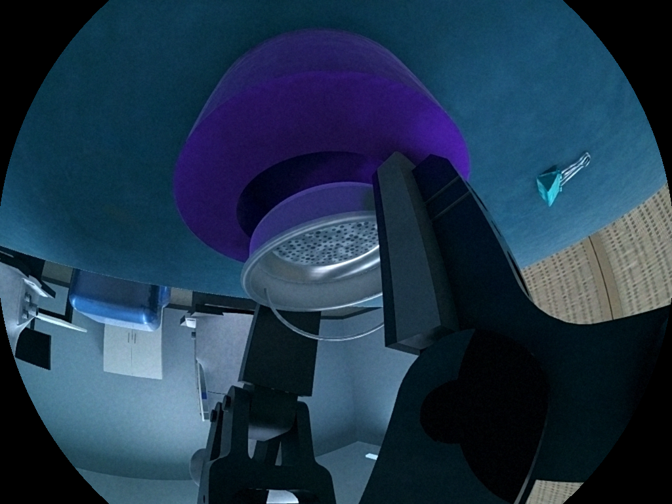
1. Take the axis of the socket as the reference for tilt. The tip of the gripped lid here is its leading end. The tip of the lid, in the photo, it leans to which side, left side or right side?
left
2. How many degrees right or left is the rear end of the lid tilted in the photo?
5° right.
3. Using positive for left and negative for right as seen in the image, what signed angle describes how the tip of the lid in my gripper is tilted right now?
5°
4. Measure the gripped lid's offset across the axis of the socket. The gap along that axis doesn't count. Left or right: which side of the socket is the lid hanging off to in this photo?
right
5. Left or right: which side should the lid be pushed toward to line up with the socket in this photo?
left
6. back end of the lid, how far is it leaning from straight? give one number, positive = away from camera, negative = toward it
-5°
